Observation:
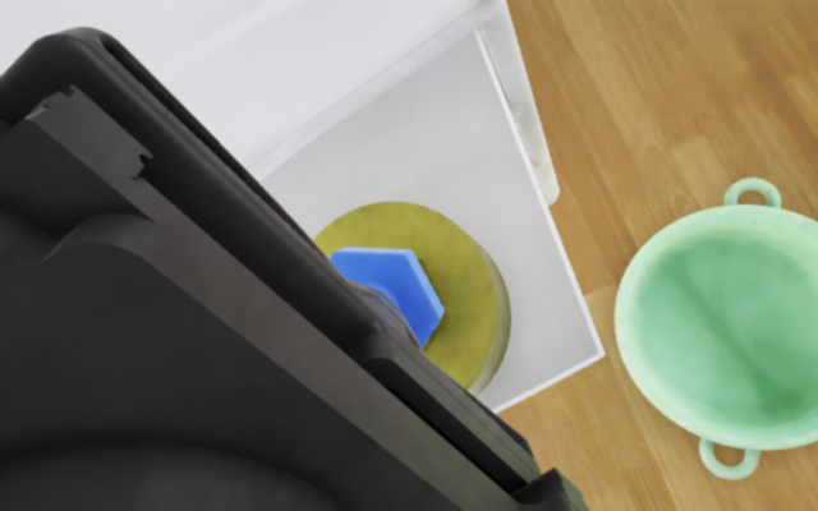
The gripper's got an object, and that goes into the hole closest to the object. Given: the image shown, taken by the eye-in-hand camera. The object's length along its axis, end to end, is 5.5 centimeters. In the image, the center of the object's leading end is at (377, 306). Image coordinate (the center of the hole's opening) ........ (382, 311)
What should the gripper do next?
Swing the object's rear end 14° toward the top of the picture and 13° to the far side, pivoting on its leading end. Move the object 5.9 mm to the far side. Then guide it straight in.

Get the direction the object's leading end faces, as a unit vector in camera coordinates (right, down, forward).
[0.17, -0.11, 0.98]

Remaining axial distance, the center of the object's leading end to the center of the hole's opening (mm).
19.3 mm

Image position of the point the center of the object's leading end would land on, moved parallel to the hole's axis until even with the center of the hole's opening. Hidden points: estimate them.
(396, 310)
